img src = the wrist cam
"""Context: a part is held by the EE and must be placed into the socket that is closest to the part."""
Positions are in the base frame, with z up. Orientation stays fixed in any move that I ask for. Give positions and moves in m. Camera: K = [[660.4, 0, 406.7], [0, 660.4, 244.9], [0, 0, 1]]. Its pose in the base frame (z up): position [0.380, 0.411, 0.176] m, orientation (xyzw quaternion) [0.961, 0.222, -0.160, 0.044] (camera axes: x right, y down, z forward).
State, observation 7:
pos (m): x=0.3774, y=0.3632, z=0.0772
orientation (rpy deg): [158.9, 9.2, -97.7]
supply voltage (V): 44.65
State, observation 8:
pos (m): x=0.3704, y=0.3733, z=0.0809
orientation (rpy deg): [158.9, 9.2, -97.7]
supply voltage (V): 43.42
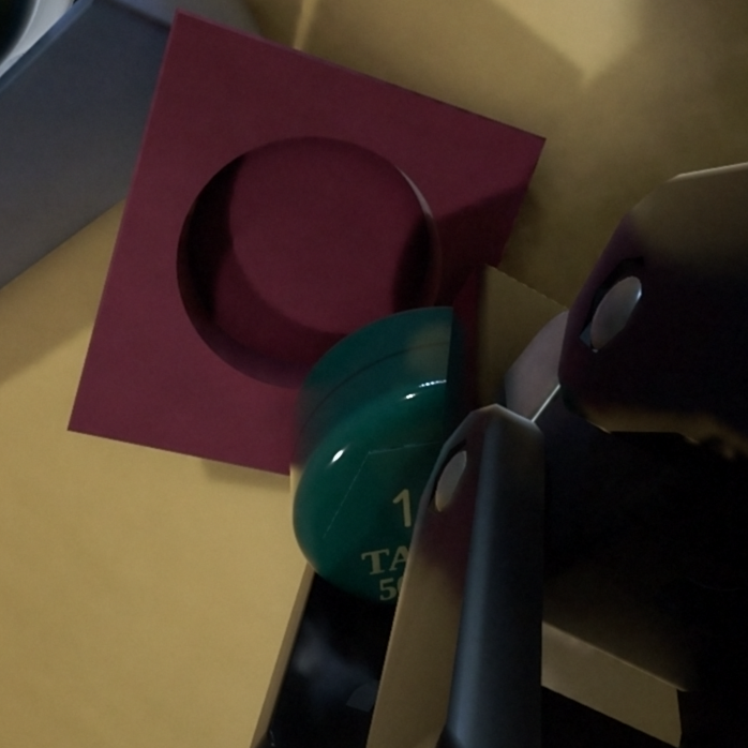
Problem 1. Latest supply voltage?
43.42 V
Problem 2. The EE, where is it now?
x=0.3704, y=0.3733, z=0.0809
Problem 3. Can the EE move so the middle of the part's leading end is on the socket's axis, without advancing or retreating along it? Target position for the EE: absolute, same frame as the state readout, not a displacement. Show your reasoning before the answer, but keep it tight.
Now at x=0.3704, y=0.3733, z=0.0809
Move by x=-0.0188, y=0.0112, z=0.0113
x: 0.3704 - 0.0188 = 0.3516
y: 0.3733 + 0.0112 = 0.3845
z: 0.0809 + 0.0113 = 0.0922
Final answer: x=0.3516, y=0.3845, z=0.0922
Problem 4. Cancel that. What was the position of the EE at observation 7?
x=0.3774, y=0.3632, z=0.0772
